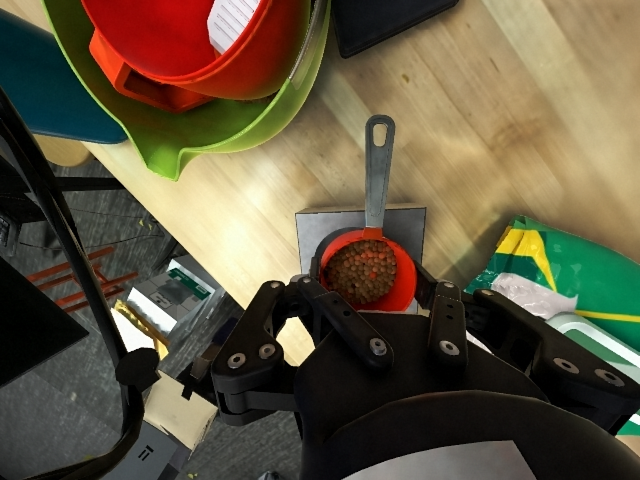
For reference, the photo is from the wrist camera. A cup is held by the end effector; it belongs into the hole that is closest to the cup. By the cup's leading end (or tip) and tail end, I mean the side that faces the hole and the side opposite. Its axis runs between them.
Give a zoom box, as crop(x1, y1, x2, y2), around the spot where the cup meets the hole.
crop(290, 150, 490, 350)
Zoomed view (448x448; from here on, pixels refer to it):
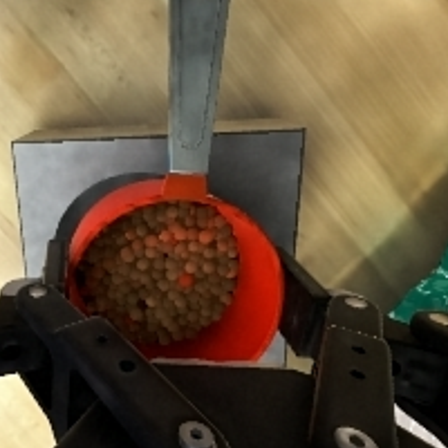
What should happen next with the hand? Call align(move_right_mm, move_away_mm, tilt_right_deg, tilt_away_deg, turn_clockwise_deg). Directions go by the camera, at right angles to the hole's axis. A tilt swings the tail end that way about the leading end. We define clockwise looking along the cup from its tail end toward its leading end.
align(-6.1, 2.6, -10, 5, 0)
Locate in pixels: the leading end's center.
[155, 265]
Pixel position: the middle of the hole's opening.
[140, 259]
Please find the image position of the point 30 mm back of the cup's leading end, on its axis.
[171, 296]
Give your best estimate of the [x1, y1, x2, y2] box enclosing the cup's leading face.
[68, 179, 243, 344]
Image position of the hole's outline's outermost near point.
[142, 172]
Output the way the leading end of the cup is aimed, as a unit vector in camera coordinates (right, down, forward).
[0.01, -0.20, 0.98]
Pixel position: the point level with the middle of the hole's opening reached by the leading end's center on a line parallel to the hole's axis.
[155, 255]
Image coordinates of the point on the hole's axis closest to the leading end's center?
[140, 270]
